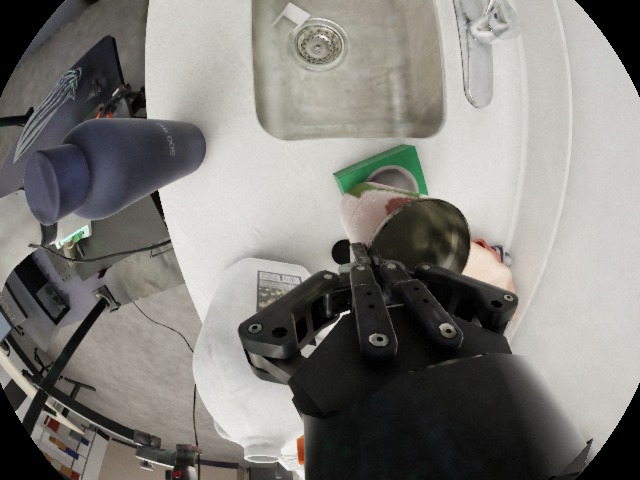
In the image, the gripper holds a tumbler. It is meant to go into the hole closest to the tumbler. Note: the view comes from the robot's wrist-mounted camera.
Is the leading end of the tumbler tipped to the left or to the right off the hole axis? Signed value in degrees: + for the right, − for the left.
+1.1

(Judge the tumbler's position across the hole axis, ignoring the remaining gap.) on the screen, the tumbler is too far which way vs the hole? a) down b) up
a

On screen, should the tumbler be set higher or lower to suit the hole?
higher

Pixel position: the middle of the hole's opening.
(390, 197)

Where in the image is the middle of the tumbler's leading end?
(366, 209)

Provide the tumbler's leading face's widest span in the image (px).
56 px

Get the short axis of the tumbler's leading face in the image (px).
52 px

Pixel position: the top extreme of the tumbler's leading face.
(367, 181)

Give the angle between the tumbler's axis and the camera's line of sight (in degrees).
22.2°

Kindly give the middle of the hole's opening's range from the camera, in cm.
30.7 cm

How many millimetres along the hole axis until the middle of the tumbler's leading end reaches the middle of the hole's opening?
Can't tell exactly from this far: probably 0 to 31 mm. A closer look would help.

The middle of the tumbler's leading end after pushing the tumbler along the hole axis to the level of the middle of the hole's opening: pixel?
(365, 209)
